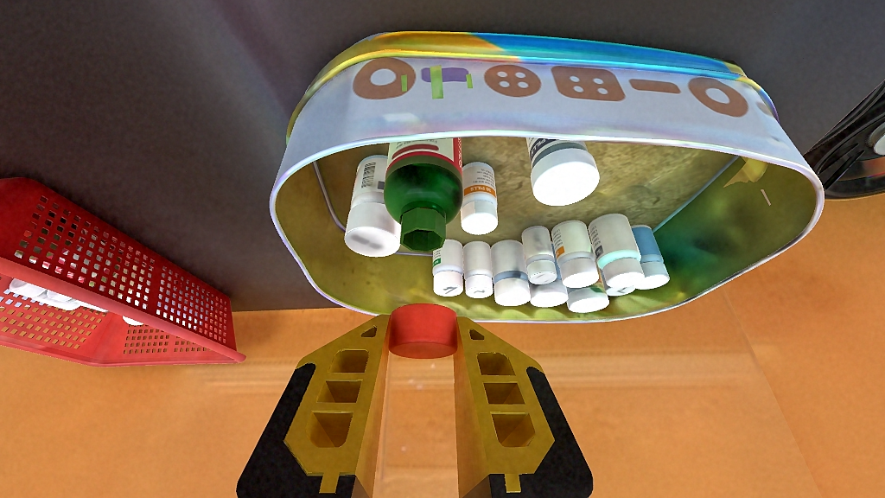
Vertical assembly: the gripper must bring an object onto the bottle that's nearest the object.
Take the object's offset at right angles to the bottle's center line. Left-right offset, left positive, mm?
-1.8 mm

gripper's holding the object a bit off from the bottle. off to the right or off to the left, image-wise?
to the right

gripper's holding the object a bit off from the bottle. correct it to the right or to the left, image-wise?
to the left
